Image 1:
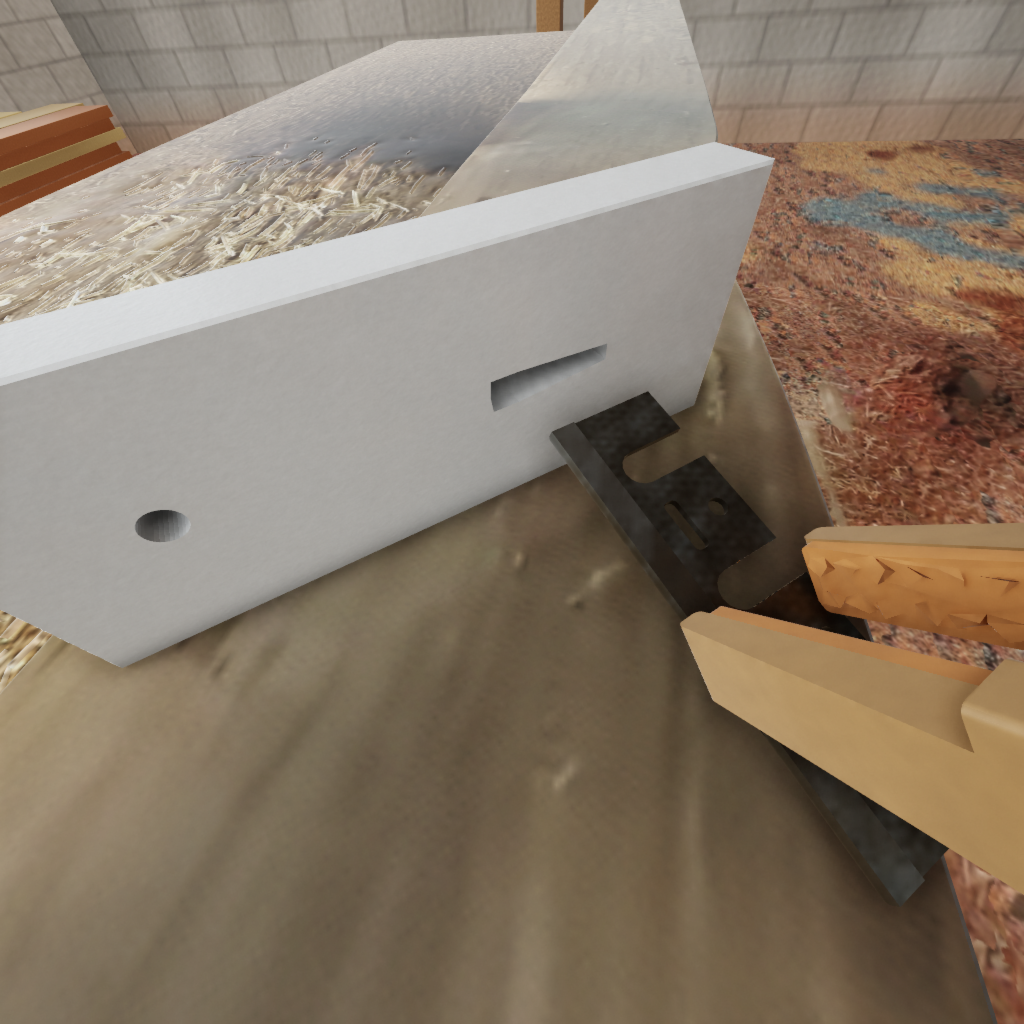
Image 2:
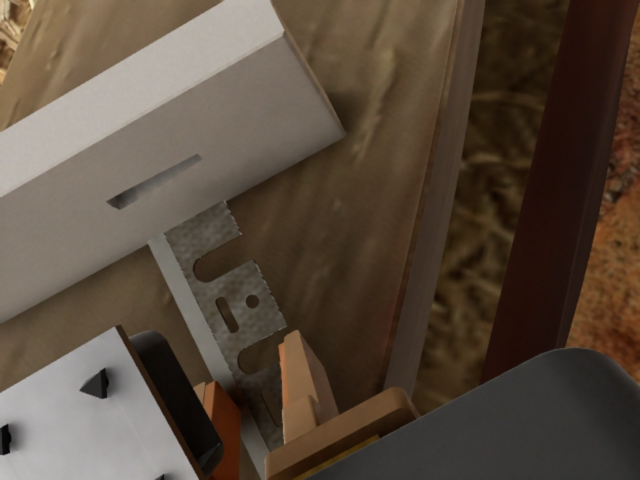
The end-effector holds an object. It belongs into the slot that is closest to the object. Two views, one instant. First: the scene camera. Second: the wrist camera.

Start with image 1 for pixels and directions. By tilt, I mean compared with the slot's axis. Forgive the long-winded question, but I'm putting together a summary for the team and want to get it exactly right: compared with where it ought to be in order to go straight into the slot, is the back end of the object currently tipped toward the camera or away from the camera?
Away
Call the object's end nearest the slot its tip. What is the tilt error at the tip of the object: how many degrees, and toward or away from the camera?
11° toward the camera
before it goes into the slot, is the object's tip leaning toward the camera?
yes
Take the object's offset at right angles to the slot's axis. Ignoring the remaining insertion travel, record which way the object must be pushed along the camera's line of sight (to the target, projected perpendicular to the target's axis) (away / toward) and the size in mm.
Toward, 4.0 mm
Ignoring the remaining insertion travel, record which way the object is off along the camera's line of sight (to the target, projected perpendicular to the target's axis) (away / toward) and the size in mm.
Away, 4.0 mm
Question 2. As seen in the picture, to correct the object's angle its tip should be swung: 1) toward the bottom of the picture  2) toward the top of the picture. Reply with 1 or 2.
1
